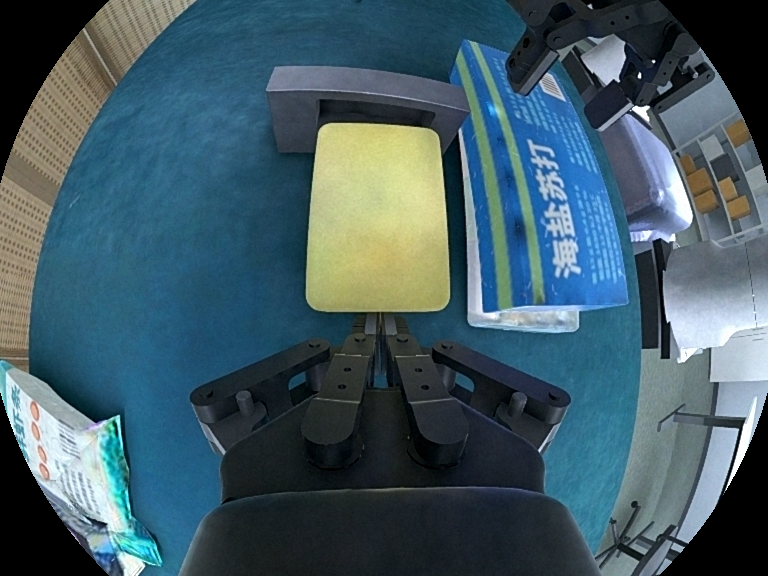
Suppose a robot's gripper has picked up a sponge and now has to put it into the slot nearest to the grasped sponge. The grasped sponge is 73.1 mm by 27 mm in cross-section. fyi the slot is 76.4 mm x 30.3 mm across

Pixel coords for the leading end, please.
(378, 135)
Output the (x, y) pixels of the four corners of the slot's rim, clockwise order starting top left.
(315, 98), (437, 112), (423, 140), (316, 130)
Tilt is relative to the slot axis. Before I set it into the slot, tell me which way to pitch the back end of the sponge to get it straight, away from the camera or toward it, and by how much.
Toward the camera by 4°
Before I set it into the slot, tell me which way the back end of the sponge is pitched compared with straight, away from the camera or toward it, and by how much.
Away from the camera by 4°
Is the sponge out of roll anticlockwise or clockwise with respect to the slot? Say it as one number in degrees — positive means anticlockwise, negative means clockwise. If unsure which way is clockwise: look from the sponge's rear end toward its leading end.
+5
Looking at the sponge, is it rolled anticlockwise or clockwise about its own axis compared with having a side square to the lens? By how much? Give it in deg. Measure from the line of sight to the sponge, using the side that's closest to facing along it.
Clockwise, 5°
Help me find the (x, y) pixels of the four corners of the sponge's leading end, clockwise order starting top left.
(324, 121), (433, 127), (423, 150), (327, 146)
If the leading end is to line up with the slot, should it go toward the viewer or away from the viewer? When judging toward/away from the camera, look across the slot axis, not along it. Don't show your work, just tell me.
Toward
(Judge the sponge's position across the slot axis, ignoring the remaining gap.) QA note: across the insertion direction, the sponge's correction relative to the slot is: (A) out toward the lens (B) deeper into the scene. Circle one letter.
A
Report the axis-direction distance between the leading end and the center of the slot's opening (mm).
12.7 mm
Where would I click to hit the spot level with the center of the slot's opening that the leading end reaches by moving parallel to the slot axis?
(378, 122)
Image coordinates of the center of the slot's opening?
(374, 119)
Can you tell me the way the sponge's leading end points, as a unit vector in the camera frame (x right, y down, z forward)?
[0.00, -0.99, 0.10]
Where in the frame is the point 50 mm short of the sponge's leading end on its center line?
(377, 204)
